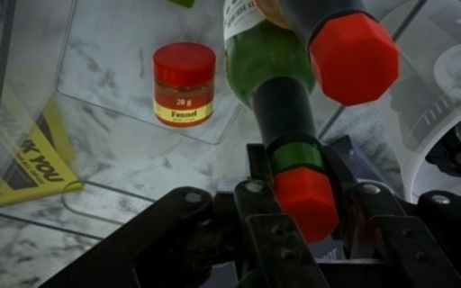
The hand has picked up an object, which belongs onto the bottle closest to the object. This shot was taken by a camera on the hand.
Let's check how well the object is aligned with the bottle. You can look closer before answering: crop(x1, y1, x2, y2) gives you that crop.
crop(220, 130, 350, 260)
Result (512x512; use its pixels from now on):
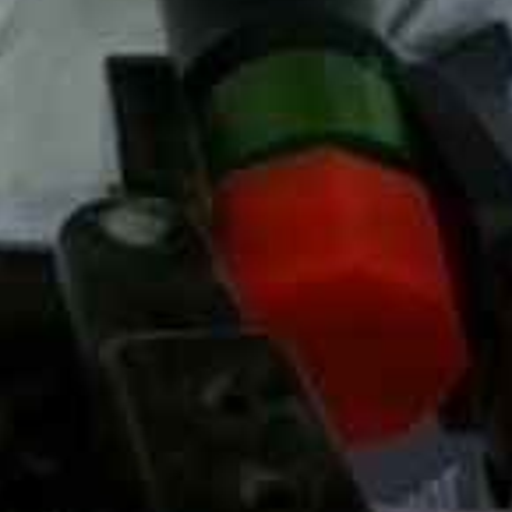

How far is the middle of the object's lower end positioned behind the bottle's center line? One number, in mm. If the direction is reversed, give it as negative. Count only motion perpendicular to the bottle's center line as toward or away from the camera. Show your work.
Leading end at [307, 250], bottle at [314, 211]
Gap along the axis ≈ 4.1 mm
Pushed straight on, it lands at [299, 218]
Its miss has a component of 4.1 px away from the viewer
Scale that way ≈ 7.51 px/mm
Offset = 4.1 / 7.51 = 0.5 mm
Answer: +0.5

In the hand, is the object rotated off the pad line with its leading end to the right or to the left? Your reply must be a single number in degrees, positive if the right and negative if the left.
0

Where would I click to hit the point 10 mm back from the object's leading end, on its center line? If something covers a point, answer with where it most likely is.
[324, 329]

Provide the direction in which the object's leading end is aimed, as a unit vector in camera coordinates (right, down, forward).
[-0.02, -0.59, 0.81]

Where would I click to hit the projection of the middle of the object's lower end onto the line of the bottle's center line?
[322, 242]

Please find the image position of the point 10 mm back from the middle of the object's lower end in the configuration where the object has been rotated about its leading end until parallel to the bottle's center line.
[326, 333]
